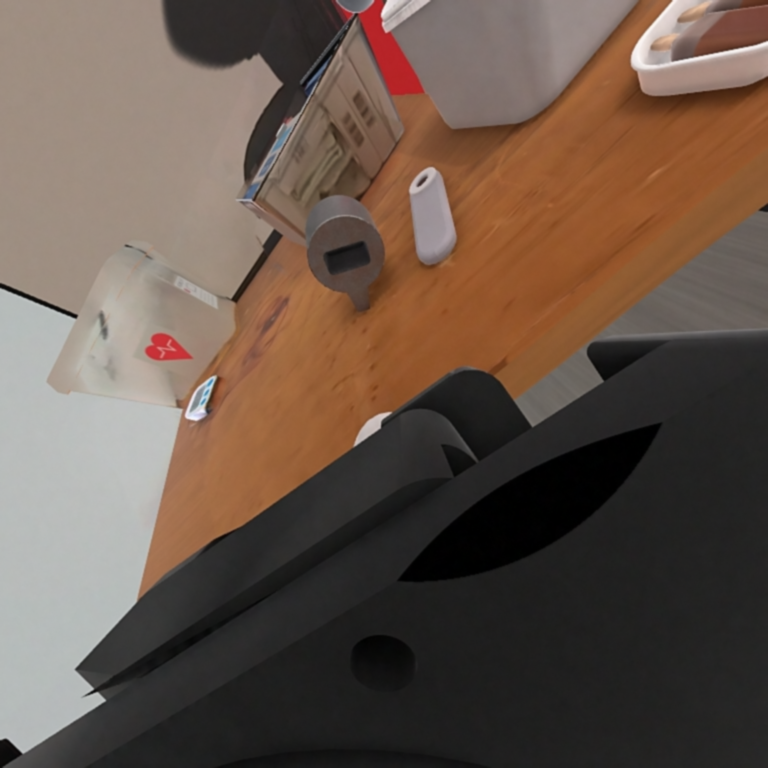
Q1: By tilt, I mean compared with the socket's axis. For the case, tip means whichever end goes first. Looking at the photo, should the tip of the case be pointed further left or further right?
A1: It should be pointed further right.
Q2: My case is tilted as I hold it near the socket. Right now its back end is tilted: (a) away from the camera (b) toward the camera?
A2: a
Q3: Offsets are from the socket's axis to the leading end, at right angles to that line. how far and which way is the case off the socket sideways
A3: 7.7 mm left
